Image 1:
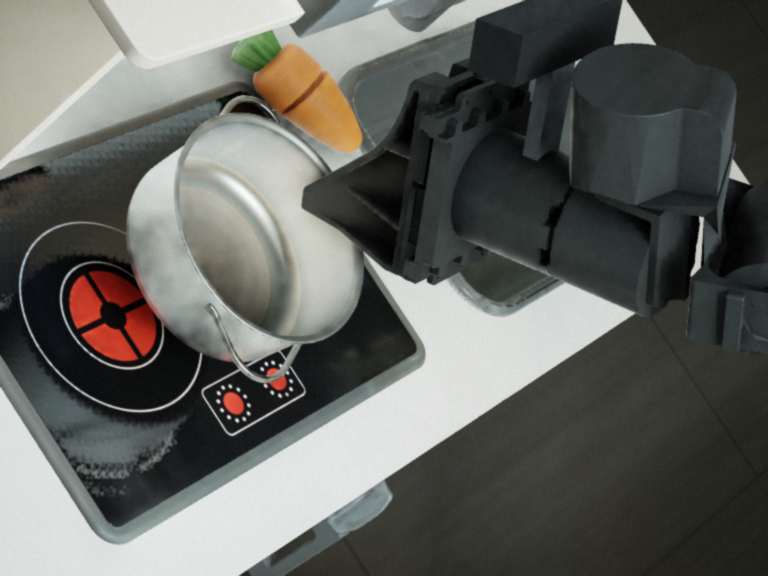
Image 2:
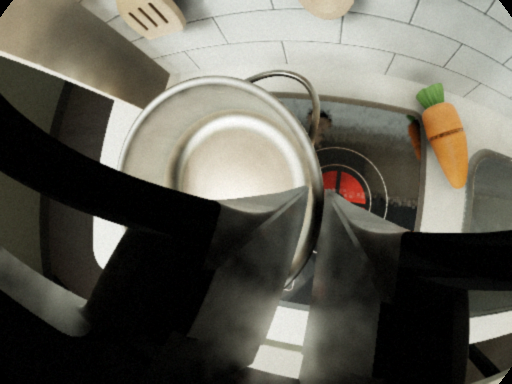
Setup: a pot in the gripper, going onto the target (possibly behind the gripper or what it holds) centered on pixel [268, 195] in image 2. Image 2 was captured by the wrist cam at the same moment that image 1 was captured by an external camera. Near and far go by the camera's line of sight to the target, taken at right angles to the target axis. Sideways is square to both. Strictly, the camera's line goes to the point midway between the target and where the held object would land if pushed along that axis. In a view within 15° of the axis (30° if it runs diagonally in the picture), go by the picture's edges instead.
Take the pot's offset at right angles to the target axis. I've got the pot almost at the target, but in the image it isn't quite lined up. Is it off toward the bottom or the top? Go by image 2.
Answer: top
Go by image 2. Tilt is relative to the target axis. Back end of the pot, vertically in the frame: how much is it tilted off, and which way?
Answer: 8°, down
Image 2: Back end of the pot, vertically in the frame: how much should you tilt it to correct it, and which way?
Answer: 8°, up
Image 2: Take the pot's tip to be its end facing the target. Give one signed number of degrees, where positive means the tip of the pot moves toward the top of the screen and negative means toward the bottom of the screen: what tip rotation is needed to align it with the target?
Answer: -8
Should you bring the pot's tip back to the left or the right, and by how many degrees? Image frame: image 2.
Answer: The left, 2°
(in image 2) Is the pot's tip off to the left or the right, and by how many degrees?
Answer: The right, 2°
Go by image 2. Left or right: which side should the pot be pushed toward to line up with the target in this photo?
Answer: right
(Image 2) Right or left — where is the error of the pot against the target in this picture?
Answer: Left
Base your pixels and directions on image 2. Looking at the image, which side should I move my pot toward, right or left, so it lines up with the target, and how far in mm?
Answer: Right, 18.0 mm
